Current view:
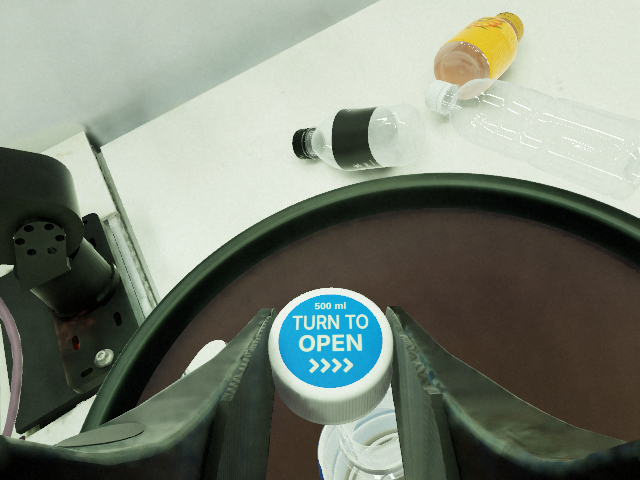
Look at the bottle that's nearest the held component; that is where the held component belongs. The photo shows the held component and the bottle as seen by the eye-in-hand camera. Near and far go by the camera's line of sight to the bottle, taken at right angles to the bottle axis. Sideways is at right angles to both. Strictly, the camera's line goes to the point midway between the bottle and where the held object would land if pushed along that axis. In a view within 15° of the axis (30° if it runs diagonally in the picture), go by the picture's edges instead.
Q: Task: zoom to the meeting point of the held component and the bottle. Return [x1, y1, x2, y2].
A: [250, 230, 500, 480]
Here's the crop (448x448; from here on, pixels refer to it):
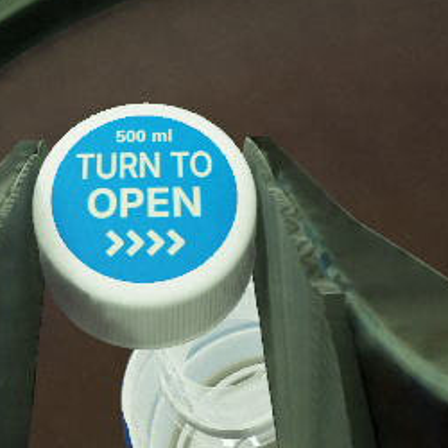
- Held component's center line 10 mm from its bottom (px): (145, 211)
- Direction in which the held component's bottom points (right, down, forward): [0.05, 0.62, 0.78]
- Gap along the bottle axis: 50.9 mm
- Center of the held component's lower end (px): (147, 243)
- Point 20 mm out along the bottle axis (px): (199, 286)
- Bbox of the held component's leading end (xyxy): [40, 150, 255, 350]
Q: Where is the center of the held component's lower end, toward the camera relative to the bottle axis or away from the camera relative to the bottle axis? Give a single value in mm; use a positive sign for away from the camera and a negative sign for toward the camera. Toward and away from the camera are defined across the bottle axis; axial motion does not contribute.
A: -4.4
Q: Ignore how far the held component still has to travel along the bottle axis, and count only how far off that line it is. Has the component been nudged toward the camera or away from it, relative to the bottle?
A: Toward it
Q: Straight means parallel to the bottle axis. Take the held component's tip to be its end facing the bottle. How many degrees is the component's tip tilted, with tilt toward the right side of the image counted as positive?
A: -10°
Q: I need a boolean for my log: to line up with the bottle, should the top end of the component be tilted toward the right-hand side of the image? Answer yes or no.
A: no
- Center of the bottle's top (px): (218, 327)
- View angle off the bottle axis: 22°
